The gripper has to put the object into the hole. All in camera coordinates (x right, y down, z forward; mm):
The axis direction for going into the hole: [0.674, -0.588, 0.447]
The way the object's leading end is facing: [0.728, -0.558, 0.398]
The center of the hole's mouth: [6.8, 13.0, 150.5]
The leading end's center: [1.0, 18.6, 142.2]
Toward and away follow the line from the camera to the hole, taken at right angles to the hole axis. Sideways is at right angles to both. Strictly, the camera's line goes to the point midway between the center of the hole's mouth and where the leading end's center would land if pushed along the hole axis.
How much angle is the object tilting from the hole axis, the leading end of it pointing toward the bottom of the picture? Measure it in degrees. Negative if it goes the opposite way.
4
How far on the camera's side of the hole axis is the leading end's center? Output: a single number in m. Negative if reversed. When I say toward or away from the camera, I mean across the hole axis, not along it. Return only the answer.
0.0038
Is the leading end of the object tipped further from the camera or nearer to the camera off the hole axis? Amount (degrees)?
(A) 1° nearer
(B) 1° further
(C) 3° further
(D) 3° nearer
D
